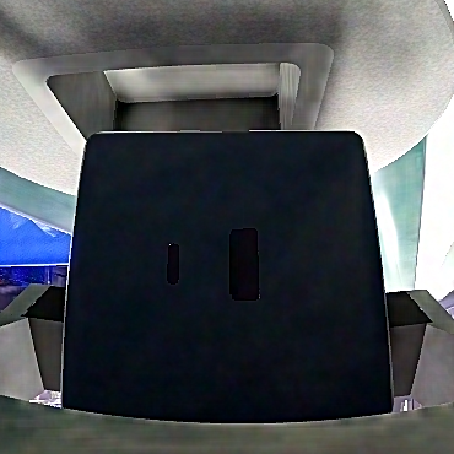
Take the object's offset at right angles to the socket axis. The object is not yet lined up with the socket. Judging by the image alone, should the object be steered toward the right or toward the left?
Toward the left
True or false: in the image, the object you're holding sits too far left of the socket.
False
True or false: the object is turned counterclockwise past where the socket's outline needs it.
False
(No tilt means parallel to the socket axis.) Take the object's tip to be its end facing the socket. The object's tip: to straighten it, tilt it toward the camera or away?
Toward, by 1.6°.
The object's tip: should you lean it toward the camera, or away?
toward
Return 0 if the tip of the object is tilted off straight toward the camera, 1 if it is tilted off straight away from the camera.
1
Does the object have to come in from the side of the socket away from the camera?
No
